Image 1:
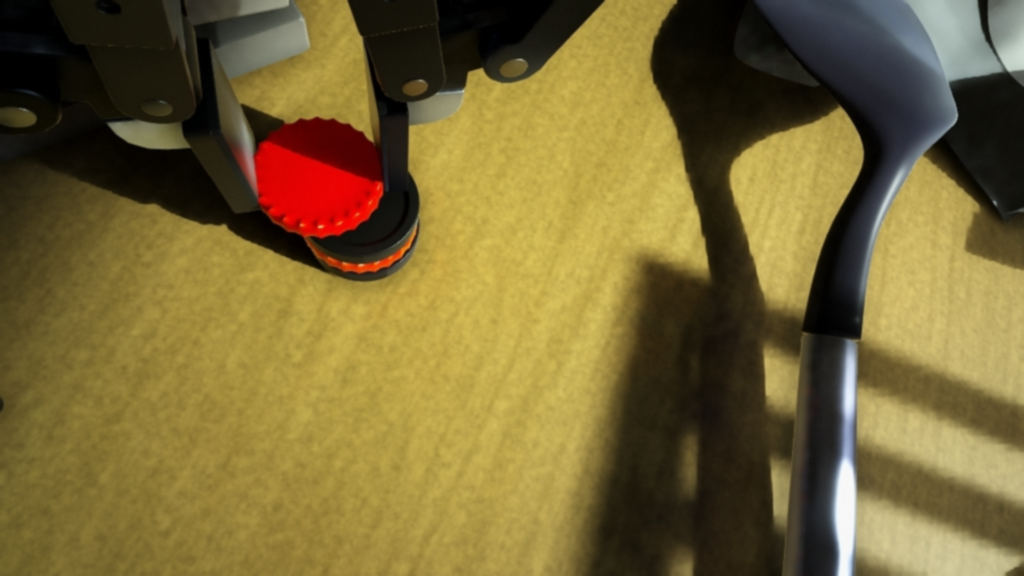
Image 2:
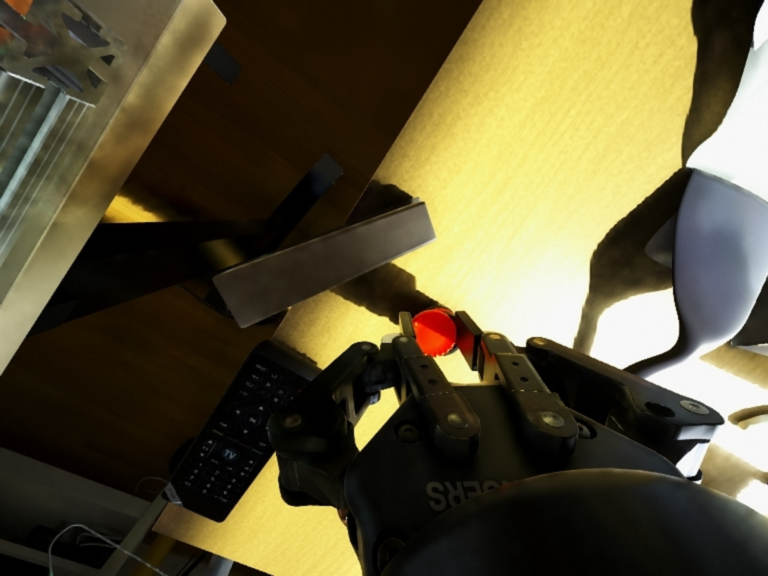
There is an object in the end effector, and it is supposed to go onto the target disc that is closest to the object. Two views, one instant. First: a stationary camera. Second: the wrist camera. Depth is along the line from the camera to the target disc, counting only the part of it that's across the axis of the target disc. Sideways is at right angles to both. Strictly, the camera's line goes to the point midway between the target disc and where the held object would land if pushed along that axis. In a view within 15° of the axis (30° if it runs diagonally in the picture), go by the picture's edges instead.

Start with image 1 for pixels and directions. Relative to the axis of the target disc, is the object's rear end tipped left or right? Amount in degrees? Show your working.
Leading end at (321, 182)
10 mm back along its center line: (315, 161)
If it were straight, that would be at (316, 163)
The difference has a component of 1.0 px left
At about 4.33 px/mm, that's 1.0 / 4.33 = 0.2 mm
Its rear end leans asin(0.2 / 10) = 1° that way, so its leading end points right
Answer: Left, 1 deg
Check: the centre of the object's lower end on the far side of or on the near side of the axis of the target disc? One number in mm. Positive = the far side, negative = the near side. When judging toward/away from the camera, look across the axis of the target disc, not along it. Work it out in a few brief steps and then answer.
Image 1: leading end at (321, 182), target disc at (358, 199)
Image 2: leading end at (430, 332), target disc at (442, 335)
Let g be the gap along the axis, d the offset away from image 1's camera, and s the offset to the right in image 1
s ≈ -8.6 mm
In image 1 it looks 4.9 mm out along the axis: 0.43 g + 0.9 d + 0.06 s = 4.9
In image 2 it looks -5.7 mm out along the axis: 0.5 g - 0.77 d + 0.4 s = -5.7
Solving: g = 2.7 mm, d = 4.7 mm
Answer: 4.7
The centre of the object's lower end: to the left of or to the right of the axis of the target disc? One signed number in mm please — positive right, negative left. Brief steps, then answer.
Leading end at (321, 182), target disc at (358, 199)
Gap along the axis ≈ 2.6 mm
Pushed straight on, it lands at (322, 187)
Its miss has a component of 33.8 px left
Scale that way ≈ 3.93 px/mm
Offset = 33.8 / 3.93 = 8.6 mm
Answer: -8.6
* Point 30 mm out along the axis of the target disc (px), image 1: (351, 138)
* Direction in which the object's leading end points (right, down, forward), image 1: [-0.17, 0.34, 0.92]
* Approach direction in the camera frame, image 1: [-0.20, 0.29, 0.94]
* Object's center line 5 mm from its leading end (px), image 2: (432, 334)
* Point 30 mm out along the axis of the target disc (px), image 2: (455, 359)
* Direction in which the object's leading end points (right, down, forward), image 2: [-0.01, -0.21, 0.98]
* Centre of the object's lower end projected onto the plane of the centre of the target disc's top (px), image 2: (430, 330)
